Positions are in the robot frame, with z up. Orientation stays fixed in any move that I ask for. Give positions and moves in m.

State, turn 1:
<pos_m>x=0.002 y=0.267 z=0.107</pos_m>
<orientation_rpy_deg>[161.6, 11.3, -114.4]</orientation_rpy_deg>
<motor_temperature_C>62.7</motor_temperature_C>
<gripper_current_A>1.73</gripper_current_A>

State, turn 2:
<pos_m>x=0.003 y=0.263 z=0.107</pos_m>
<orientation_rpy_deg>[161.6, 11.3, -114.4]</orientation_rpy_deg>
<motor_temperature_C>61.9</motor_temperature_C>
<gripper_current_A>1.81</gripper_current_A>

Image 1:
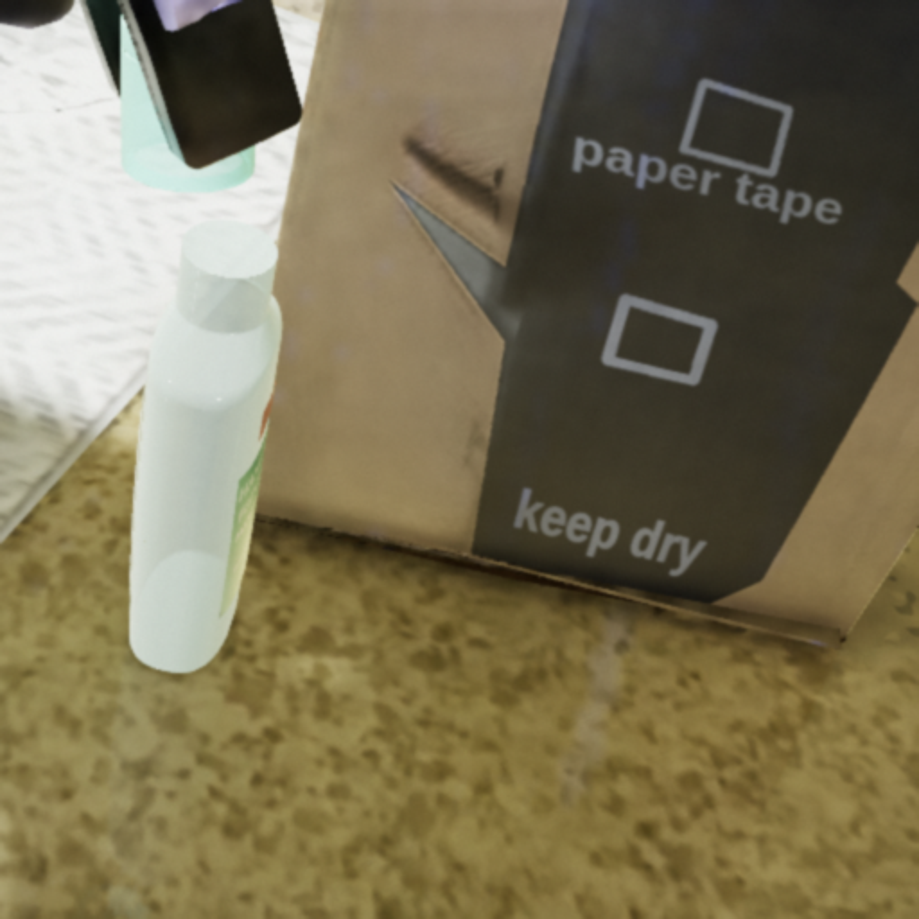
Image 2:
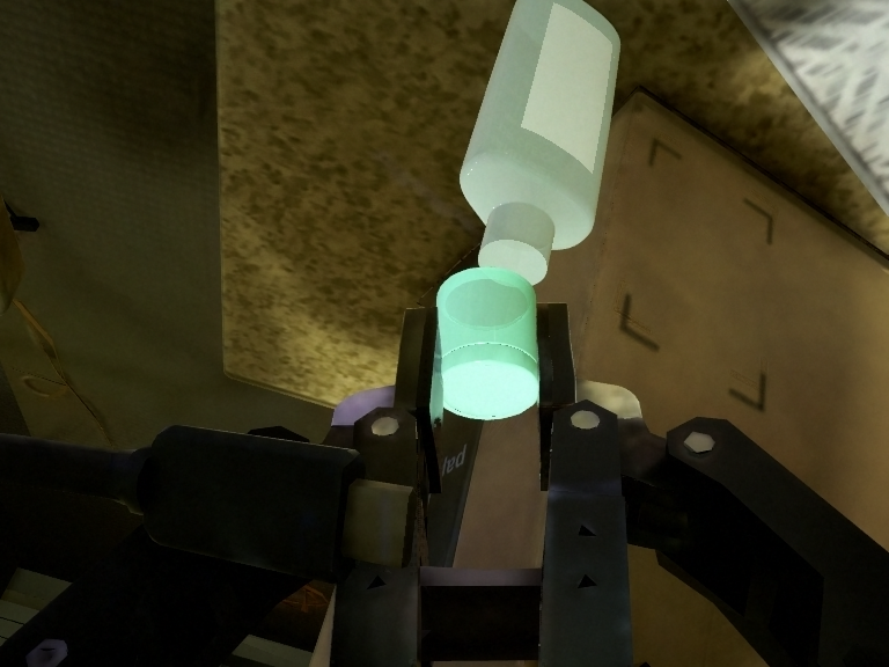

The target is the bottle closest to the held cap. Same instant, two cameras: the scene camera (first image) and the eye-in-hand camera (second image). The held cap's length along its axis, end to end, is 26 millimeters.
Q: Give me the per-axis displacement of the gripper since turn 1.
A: x=0.001 y=-0.004 z=0.000
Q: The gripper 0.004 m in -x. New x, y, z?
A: x=-0.001 y=0.263 z=0.107
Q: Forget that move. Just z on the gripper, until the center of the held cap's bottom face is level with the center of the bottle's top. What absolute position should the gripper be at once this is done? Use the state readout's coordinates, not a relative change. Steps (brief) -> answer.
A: Now at x=0.003 y=0.263 z=0.107
Move by x=0.000 y=0.000 z=-0.021
x: 0.003 + 0.000 = 0.003
y: 0.263 + 0.000 = 0.263
z: 0.107 - 0.021 = 0.086
So: x=0.003 y=0.263 z=0.086
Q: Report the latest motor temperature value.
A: 61.9 C
